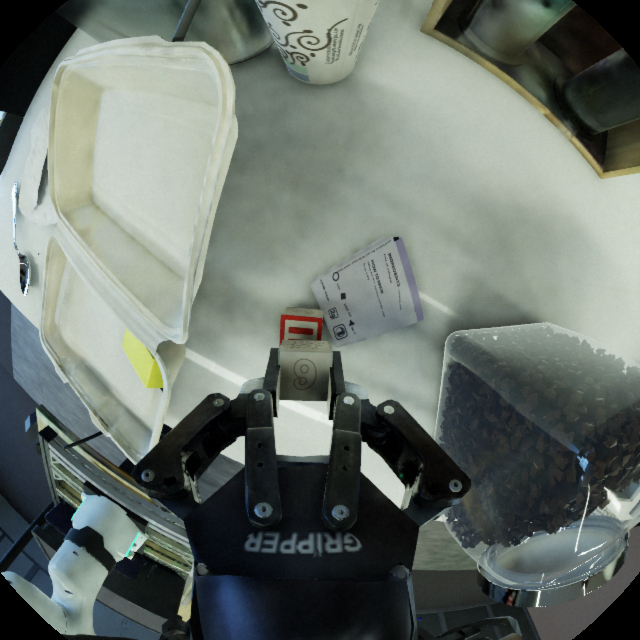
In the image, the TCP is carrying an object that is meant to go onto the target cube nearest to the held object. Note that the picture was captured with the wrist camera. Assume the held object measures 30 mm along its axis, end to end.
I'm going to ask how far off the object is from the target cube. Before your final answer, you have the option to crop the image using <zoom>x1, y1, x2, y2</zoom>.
<zoom>270, 280, 400, 410</zoom>
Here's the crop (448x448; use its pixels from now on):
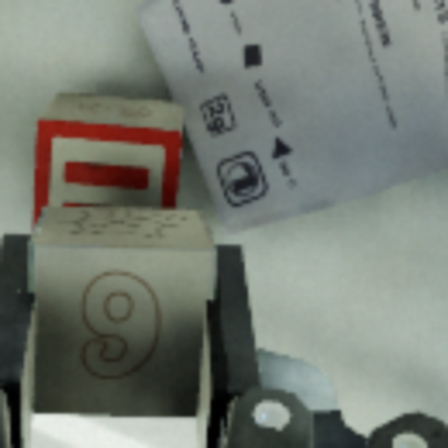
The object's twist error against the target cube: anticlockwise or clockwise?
The twist error is anticlockwise.
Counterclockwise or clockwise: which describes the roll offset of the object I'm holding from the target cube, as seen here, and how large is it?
Counterclockwise, 2°.
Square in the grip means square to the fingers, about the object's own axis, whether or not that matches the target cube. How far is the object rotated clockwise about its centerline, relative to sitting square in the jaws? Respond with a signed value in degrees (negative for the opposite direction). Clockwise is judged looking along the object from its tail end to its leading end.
-1
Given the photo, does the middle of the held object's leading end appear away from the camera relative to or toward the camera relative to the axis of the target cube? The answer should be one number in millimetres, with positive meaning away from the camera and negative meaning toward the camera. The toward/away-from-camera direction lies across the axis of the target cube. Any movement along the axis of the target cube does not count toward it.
11.7
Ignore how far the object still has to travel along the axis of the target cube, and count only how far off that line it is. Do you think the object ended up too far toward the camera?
No
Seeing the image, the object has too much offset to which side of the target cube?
The right
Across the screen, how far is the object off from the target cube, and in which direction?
6.9 mm to the right
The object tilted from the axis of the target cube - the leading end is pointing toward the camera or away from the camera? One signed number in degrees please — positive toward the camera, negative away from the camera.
-6
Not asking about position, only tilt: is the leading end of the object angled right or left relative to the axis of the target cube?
Left
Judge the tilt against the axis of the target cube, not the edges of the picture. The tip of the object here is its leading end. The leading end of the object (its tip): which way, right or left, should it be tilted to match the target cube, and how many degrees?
Right, 2°
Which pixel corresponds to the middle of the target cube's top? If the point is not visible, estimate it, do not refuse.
(104, 196)
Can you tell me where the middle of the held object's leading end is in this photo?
(120, 282)
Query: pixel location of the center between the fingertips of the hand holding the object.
(122, 279)
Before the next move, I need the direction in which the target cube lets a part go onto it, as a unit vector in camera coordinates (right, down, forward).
[0.02, -0.23, 0.97]
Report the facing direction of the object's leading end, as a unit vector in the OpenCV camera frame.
[-0.05, -0.13, 0.99]
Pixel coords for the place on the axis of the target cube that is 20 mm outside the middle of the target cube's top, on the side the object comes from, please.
(95, 228)
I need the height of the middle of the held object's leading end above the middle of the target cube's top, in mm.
14.0 mm
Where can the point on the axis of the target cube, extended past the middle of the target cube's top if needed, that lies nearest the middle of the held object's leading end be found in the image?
(98, 218)
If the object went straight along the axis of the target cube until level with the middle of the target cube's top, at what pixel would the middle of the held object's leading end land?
(125, 257)
